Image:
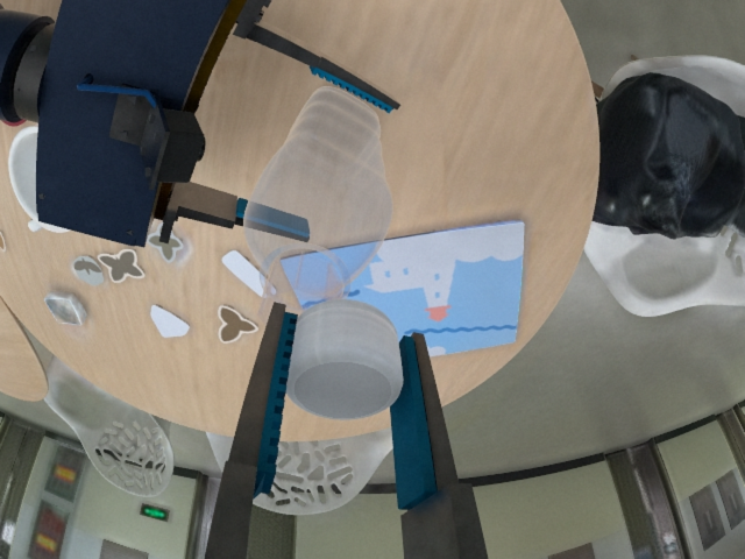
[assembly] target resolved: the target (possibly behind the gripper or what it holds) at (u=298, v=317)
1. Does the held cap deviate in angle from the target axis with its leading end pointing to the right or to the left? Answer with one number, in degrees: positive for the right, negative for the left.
0
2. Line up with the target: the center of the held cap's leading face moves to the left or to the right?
left
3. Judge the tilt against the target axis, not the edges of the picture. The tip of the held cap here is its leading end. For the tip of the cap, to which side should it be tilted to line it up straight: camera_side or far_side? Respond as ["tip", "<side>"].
["tip", "camera_side"]
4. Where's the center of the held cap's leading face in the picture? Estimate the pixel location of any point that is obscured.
(343, 335)
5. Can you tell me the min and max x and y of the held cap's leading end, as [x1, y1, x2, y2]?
[292, 296, 394, 368]
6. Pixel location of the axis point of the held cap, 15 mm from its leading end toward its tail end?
(343, 373)
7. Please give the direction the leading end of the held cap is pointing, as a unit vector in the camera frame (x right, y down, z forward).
[-0.04, -0.59, 0.81]
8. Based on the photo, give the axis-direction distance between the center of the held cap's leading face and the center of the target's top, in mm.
7.6
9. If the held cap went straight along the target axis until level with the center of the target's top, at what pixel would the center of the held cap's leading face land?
(344, 317)
